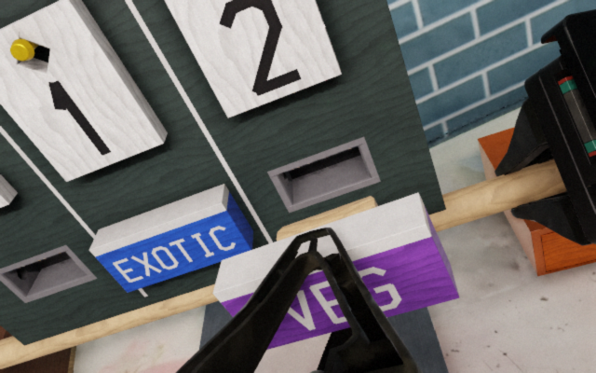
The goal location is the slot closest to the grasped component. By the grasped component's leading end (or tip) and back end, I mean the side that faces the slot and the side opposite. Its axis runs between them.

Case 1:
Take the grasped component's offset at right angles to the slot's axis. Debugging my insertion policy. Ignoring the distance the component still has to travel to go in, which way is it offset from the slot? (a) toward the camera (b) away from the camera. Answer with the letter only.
a
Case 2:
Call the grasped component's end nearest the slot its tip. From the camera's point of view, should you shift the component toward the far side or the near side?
The far side
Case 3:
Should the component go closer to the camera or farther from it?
Farther
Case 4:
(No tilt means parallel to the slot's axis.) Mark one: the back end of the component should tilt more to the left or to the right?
right
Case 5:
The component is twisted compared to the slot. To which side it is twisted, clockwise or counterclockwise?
Counterclockwise
